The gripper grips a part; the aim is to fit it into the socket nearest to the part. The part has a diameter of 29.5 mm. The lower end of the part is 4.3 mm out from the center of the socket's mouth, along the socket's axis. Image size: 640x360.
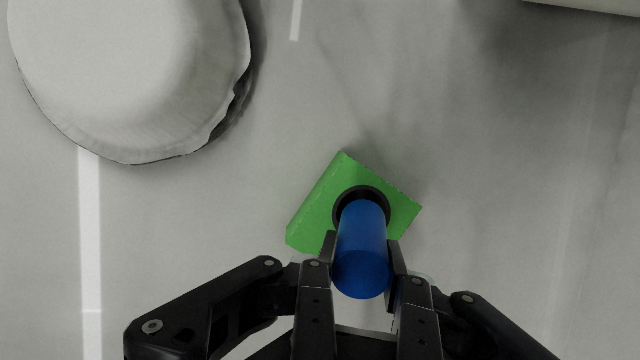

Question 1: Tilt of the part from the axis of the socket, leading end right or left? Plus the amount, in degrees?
Right, 13.7 degrees
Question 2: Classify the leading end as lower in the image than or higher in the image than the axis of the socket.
Lower
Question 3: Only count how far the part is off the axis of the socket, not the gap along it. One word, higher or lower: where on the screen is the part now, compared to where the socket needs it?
lower
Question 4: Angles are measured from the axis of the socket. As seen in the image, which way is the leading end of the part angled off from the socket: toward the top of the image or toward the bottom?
top
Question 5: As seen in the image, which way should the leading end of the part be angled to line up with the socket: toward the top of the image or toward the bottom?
bottom
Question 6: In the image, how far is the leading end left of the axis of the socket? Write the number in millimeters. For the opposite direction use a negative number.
0.0
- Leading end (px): [362, 219]
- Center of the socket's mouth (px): [361, 214]
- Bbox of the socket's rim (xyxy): [336, 189, 386, 238]
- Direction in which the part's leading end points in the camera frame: [0.15, -0.33, 0.93]
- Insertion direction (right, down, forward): [-0.09, -0.17, 0.98]
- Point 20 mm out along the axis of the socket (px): [368, 223]
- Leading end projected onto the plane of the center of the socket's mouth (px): [361, 217]
